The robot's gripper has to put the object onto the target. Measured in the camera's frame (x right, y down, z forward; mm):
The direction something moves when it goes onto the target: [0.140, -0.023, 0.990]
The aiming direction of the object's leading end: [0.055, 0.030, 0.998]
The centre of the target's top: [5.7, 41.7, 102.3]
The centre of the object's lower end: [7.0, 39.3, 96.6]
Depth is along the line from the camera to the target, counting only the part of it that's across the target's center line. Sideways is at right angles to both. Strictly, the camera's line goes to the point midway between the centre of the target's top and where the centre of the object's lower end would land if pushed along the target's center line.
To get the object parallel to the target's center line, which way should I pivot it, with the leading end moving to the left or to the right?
Right
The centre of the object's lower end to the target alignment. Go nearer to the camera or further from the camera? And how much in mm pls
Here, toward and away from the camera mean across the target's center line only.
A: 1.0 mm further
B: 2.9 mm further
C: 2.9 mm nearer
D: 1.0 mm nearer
B
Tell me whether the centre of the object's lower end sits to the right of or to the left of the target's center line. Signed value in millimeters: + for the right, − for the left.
+1.6
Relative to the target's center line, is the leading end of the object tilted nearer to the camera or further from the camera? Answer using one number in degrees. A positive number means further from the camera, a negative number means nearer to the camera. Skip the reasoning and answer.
+4
